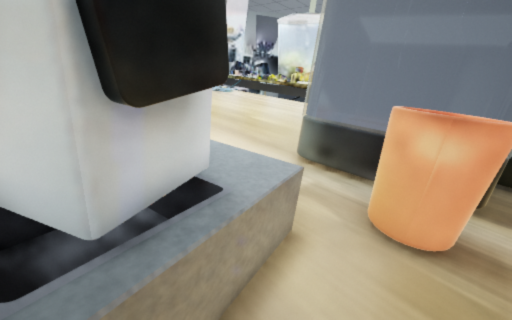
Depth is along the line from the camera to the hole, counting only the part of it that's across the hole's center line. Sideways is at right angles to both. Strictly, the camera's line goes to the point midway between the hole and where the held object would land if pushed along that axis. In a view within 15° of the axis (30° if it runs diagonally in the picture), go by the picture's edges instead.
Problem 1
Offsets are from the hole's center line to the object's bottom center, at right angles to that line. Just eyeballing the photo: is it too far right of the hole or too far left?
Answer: It's too far right.
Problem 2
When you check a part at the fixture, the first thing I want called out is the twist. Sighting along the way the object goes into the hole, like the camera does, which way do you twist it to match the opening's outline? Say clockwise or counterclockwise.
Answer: clockwise
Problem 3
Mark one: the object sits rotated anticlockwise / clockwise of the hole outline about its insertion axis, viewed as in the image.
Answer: anticlockwise
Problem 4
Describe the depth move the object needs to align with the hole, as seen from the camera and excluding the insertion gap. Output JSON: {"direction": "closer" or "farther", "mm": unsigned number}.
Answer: {"direction": "closer", "mm": 1.4}
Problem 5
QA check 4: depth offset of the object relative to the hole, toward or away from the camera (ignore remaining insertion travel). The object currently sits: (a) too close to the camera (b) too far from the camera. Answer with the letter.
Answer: b
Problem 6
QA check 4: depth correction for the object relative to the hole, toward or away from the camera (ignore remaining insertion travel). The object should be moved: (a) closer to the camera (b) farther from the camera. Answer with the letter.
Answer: a
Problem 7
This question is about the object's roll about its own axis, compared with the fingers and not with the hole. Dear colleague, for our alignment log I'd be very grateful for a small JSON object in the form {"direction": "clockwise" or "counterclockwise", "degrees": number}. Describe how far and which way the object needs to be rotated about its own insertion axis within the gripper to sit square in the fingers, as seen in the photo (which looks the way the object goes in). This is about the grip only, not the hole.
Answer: {"direction": "clockwise", "degrees": 12}
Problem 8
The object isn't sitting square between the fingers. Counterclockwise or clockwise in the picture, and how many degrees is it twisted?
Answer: Counterclockwise, 12°
